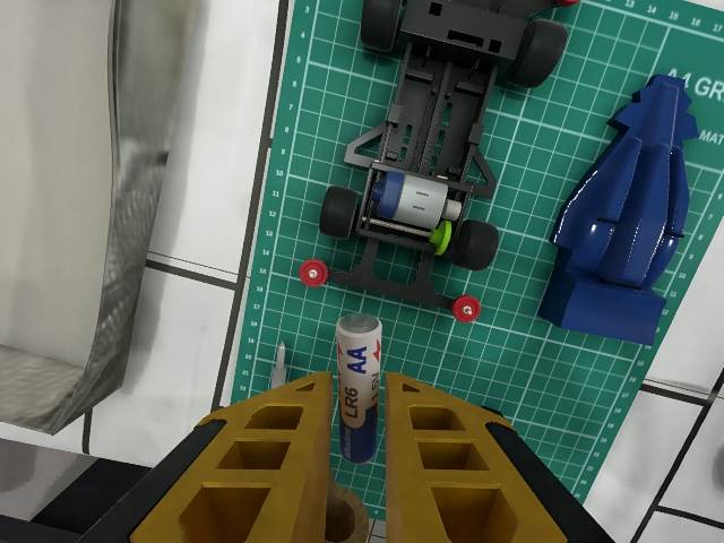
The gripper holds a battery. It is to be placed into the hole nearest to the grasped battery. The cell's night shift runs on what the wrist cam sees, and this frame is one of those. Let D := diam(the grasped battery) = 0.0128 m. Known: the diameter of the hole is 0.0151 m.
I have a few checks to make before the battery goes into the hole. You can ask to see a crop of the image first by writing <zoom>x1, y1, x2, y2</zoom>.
<zoom>190, 223, 510, 543</zoom>
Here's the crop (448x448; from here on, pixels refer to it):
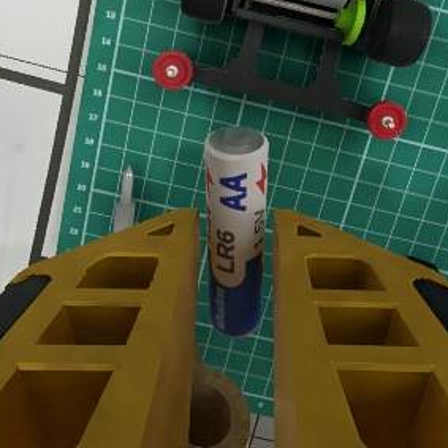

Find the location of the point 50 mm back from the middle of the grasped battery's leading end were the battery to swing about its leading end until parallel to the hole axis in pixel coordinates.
(285, 125)

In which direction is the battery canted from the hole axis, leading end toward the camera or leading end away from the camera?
away

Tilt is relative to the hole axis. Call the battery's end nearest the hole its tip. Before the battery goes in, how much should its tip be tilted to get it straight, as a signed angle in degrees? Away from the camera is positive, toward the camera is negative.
-11.4°

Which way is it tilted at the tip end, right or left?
right

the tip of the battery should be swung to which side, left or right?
left

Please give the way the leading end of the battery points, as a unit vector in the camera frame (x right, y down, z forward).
[-0.01, 0.93, 0.36]

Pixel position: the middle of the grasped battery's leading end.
(235, 315)

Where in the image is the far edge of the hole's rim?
(210, 386)

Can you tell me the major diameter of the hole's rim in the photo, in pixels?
64 px

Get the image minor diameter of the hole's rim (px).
57 px

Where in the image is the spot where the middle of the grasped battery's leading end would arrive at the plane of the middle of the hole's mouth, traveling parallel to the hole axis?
(209, 413)

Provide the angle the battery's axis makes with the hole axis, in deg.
15.2°
